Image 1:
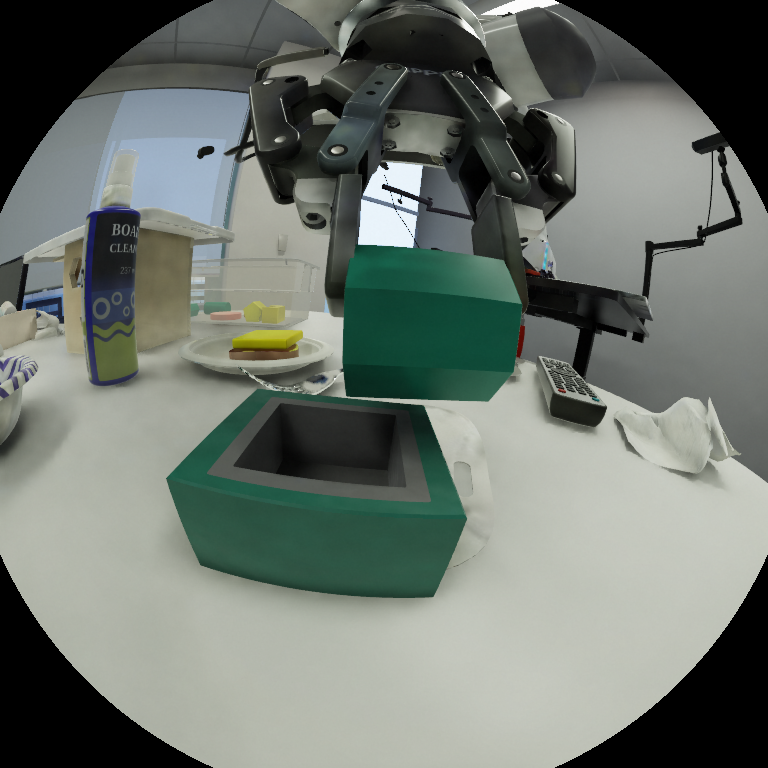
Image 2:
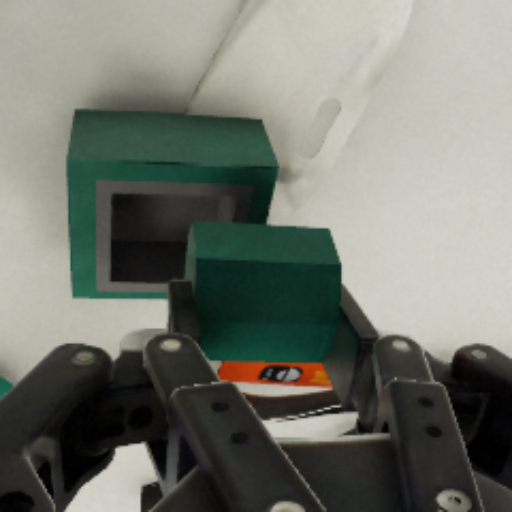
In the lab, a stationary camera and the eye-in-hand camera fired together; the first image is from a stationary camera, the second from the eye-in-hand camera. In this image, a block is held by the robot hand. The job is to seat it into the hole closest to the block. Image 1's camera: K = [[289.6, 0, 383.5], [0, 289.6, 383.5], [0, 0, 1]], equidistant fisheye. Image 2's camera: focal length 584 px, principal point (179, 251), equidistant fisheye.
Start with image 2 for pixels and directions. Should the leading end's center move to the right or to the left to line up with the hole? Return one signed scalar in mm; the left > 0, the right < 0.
25.4
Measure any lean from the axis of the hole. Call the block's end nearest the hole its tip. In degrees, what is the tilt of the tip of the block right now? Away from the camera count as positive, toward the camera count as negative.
+2°
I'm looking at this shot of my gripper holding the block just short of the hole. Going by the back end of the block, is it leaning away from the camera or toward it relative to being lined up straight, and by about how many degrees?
Toward the camera, 2°
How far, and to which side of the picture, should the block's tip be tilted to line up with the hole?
3° to the left
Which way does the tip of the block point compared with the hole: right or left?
Right
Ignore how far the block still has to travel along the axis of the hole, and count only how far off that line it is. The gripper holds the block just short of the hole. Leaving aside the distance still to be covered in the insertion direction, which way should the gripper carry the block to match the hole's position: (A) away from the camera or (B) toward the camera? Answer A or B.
A
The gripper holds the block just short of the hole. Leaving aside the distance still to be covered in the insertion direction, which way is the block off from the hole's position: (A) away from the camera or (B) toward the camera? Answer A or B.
B
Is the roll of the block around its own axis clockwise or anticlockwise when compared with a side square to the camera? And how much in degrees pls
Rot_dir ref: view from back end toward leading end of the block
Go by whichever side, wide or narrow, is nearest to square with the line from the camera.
16 degrees clockwise
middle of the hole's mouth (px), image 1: (328, 437)
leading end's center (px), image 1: (416, 390)
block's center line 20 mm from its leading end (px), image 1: (422, 321)
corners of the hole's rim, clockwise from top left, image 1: (280, 403), (395, 414), (406, 487), (232, 466)
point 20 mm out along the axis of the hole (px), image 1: (331, 368)
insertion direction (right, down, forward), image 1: [-0.11, 0.94, 0.31]
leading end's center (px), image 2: (249, 251)
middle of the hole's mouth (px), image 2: (169, 241)
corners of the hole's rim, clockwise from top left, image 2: (111, 193), (237, 197), (220, 284), (109, 282)
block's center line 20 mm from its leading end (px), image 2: (256, 294)
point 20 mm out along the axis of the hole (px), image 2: (173, 283)
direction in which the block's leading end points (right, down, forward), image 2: [-0.02, -0.64, 0.77]
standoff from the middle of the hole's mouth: 13.5 mm
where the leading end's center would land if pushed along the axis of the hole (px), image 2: (242, 224)
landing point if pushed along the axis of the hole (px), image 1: (409, 431)
